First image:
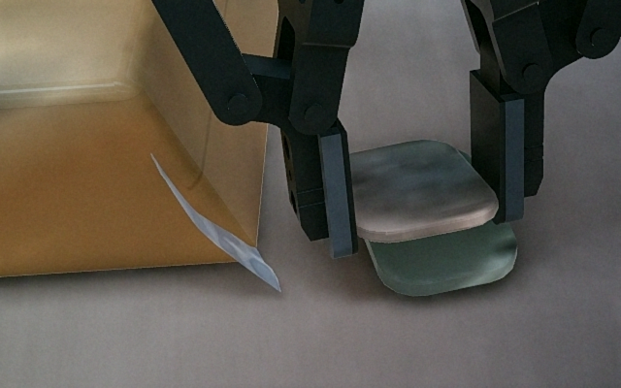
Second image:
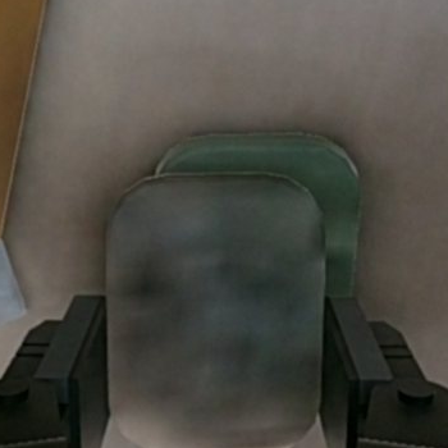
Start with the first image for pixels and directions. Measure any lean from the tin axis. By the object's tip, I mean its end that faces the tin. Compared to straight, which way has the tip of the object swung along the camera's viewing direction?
Toward the camera

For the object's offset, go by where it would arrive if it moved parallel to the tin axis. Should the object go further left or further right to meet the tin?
right

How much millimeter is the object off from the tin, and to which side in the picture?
6 mm to the left

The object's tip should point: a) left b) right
a

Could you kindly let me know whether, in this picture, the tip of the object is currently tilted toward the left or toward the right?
The tip is tilted toward the right.

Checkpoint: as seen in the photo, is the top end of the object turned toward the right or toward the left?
left

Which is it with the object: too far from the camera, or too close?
Too close to the camera, 5 mm.
